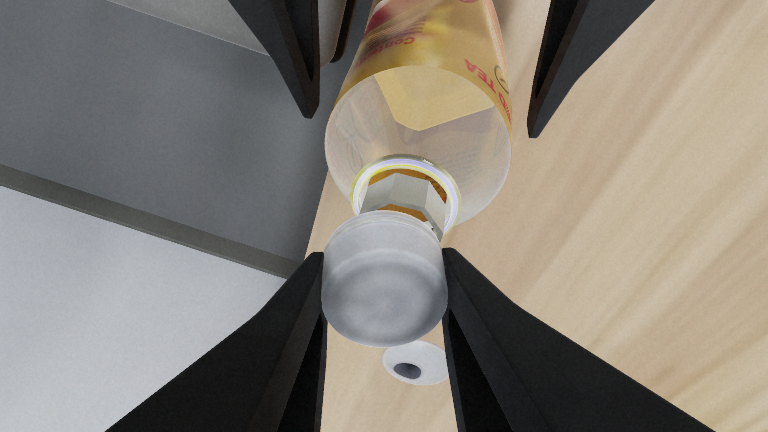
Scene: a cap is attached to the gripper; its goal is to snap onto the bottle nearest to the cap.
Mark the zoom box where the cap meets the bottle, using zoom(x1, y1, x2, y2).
zoom(260, 160, 460, 360)
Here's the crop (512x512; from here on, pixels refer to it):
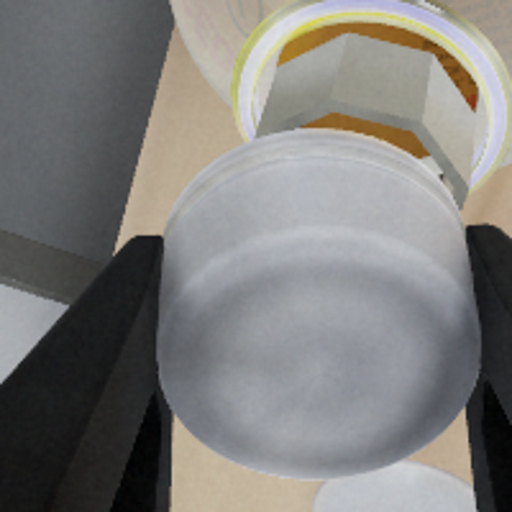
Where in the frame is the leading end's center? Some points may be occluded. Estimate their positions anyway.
(314, 259)
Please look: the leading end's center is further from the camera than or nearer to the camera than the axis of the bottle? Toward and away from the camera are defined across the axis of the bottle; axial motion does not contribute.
Further
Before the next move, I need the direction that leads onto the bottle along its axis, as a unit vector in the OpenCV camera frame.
[0.16, -0.60, 0.79]
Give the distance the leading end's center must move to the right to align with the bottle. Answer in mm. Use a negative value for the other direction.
+2.3
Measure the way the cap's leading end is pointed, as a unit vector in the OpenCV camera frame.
[-0.03, -0.53, 0.85]
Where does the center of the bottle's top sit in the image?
(353, 195)
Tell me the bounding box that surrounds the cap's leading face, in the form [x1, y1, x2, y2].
[160, 128, 467, 374]
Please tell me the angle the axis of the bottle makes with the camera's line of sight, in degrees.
40
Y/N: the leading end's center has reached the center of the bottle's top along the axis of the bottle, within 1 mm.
No
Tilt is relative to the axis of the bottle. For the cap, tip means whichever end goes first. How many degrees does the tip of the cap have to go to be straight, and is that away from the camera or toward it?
7°, toward the camera
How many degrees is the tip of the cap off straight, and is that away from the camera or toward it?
7°, away from the camera
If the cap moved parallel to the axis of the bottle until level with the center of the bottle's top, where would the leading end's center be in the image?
(329, 197)
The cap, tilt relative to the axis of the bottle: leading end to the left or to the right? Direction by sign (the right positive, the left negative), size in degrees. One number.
-10
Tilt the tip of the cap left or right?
Right
